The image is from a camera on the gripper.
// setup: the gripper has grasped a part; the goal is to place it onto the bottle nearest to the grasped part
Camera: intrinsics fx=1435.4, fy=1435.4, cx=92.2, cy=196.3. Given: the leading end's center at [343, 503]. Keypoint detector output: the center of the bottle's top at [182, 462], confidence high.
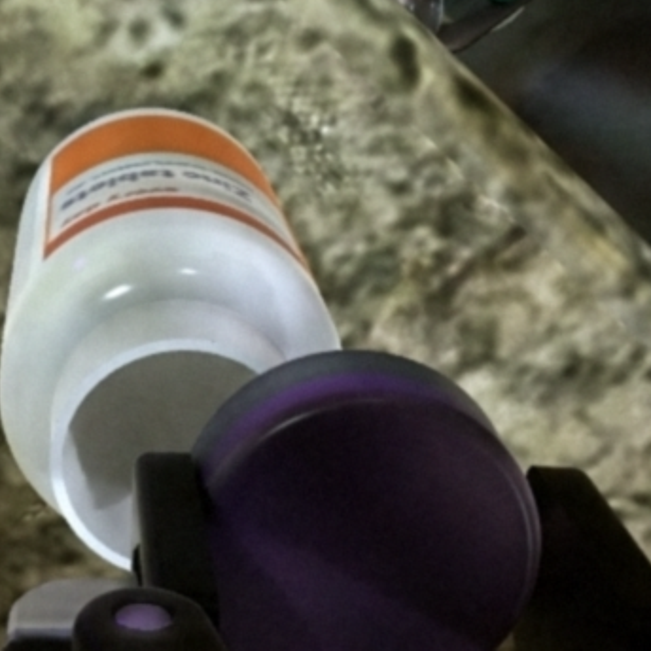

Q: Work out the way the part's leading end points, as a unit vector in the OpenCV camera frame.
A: [0.00, -0.26, 0.97]
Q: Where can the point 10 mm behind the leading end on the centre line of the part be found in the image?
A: [359, 544]
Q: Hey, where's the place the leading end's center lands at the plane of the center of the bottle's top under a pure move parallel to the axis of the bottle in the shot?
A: [325, 452]
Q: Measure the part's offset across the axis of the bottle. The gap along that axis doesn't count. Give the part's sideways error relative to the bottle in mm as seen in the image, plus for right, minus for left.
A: +18.1 mm
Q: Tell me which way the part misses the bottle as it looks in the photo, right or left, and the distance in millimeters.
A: Right, 18.1 millimeters
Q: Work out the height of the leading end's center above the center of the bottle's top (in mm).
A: 13.7 mm
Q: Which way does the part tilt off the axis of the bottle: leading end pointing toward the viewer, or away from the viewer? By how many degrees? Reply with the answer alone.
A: Away, 0.9 degrees
